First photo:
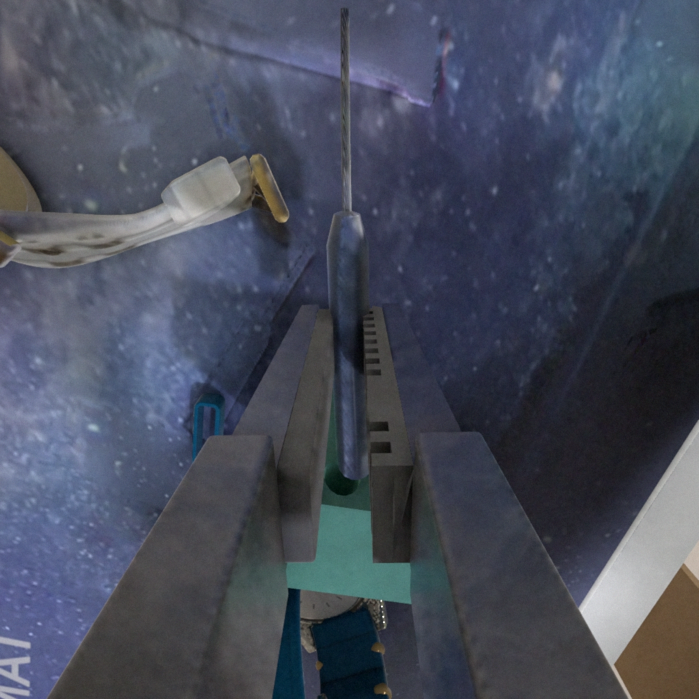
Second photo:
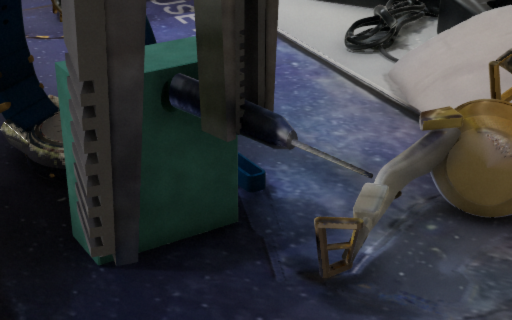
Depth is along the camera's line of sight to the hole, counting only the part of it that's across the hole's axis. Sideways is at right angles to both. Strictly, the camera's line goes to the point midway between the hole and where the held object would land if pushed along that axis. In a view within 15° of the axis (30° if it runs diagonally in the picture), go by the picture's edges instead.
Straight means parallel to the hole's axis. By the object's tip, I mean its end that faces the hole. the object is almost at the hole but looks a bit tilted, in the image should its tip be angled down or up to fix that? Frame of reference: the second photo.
its tip should be angled up.
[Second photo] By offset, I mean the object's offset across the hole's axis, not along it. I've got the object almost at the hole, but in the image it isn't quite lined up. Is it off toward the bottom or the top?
top
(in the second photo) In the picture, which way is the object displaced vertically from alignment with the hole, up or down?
Up
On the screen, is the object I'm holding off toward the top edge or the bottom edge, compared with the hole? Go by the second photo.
top
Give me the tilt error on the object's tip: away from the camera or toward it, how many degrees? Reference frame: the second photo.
Toward the camera, 9°
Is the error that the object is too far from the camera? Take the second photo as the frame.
No
